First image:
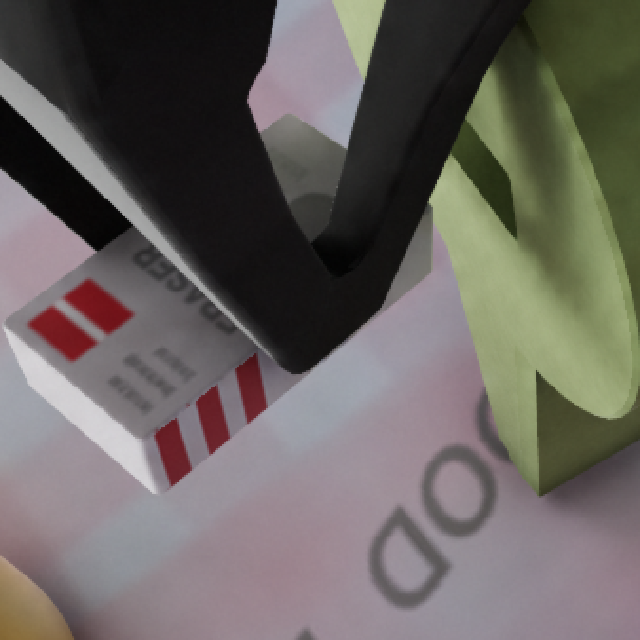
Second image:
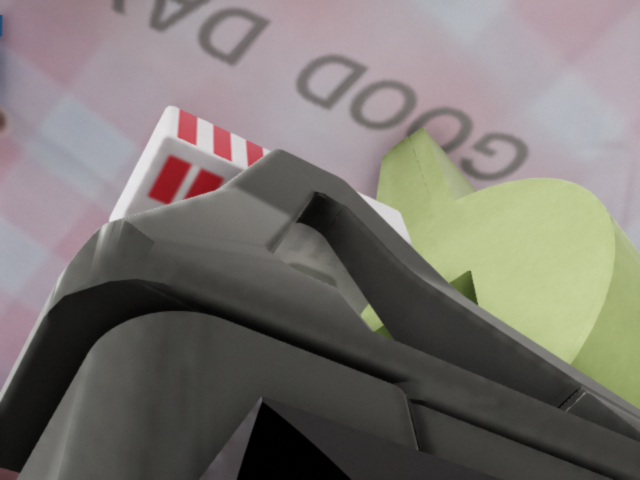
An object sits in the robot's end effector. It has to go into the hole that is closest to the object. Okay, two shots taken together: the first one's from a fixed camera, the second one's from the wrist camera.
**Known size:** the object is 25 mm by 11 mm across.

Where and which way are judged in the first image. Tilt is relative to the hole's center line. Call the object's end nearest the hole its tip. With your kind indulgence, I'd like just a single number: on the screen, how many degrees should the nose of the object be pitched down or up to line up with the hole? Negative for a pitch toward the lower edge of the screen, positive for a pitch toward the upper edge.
-6°

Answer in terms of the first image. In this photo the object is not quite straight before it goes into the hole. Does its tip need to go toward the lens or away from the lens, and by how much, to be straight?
Toward the lens, 21°

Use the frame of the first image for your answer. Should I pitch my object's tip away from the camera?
No.

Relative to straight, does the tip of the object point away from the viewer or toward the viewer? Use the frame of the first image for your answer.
away

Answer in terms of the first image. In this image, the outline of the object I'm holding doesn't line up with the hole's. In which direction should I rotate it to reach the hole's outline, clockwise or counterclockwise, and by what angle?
Clockwise, 2°.

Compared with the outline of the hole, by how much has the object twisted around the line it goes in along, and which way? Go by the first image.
Anticlockwise, 2°.

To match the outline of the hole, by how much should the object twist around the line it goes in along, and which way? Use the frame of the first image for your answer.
Clockwise, 2°.
